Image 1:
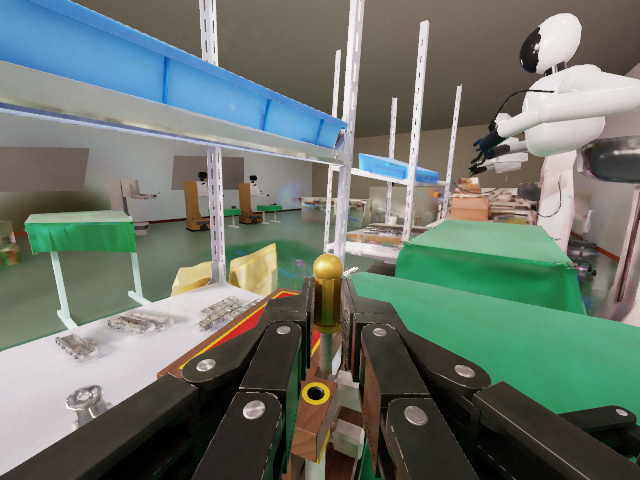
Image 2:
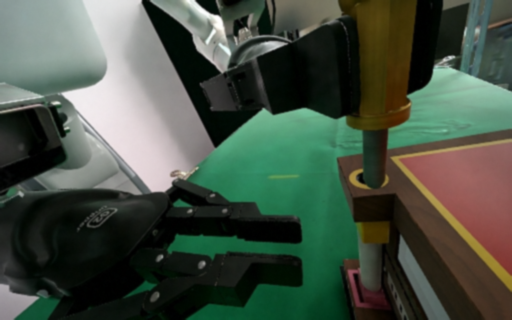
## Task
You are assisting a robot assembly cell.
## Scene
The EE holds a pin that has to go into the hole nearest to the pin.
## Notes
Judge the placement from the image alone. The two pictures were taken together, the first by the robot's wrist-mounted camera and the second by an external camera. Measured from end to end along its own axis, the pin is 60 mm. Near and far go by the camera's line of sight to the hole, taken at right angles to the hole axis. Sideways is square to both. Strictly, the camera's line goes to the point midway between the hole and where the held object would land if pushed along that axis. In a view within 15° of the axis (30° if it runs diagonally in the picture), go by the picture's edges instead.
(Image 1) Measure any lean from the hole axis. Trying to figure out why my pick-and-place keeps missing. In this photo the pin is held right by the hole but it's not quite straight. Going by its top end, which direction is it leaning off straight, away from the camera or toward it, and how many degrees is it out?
Away from the camera, 2°

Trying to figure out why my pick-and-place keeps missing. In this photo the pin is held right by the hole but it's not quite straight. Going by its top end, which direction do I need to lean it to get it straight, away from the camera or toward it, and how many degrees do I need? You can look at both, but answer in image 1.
Toward the camera, 2°

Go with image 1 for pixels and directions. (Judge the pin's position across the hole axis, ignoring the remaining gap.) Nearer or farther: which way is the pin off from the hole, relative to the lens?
Farther

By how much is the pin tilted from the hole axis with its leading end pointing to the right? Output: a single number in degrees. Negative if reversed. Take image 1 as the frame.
0
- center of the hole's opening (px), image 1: (315, 392)
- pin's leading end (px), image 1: (325, 371)
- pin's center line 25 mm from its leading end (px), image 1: (326, 324)
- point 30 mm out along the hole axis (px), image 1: (316, 335)
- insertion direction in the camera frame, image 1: [-0.02, 0.98, 0.20]
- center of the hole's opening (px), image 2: (367, 177)
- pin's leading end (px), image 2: (373, 185)
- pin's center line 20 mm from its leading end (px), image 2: (374, 132)
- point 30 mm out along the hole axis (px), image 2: (365, 103)
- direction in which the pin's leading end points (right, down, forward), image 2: [0.32, 0.82, 0.47]
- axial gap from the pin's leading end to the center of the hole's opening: 4.6 mm
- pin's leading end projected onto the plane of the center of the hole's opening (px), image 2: (373, 195)
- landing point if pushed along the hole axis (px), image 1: (325, 379)

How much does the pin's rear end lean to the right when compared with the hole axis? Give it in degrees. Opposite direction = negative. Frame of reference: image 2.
1

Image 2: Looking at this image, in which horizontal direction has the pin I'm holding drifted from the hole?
To the right.

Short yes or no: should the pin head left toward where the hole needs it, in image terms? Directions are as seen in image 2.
Yes
